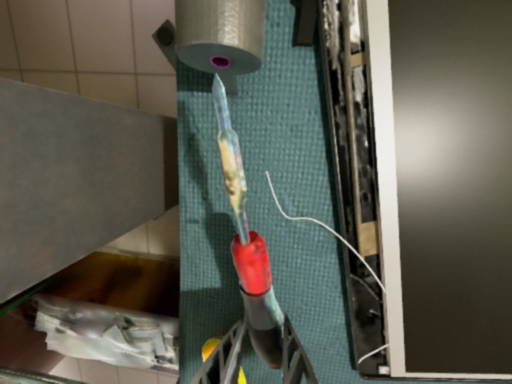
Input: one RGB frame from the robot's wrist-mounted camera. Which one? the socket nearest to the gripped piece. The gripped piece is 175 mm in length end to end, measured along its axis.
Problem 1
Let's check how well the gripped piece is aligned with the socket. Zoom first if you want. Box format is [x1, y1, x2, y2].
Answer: [150, 40, 270, 160]
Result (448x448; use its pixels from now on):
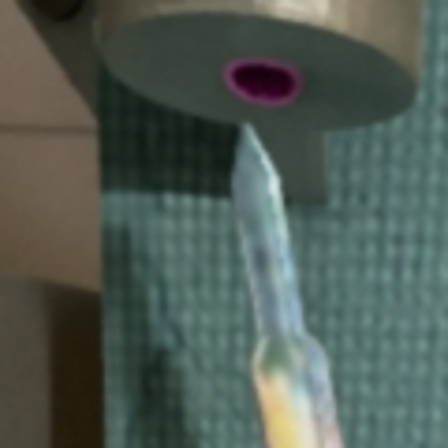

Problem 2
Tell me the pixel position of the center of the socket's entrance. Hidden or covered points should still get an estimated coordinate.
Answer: (264, 83)

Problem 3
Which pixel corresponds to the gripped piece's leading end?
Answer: (243, 124)

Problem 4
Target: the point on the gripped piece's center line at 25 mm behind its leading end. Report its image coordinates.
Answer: (304, 380)

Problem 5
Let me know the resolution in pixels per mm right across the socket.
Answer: 10.4

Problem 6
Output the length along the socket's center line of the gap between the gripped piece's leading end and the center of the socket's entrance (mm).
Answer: 4.4 mm

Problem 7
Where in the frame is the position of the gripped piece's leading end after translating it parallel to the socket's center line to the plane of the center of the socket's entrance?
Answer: (243, 73)

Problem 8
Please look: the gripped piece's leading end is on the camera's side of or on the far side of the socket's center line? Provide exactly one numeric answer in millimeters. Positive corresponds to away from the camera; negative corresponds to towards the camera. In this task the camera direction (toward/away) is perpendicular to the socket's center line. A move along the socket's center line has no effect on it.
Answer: -1.9

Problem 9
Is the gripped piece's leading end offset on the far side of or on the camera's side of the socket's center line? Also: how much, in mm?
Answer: Camera's side, 1.9 mm

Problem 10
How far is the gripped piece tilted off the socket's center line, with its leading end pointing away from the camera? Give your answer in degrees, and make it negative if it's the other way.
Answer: -5.5

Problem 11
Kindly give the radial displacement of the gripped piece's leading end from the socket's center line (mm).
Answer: 2.7 mm
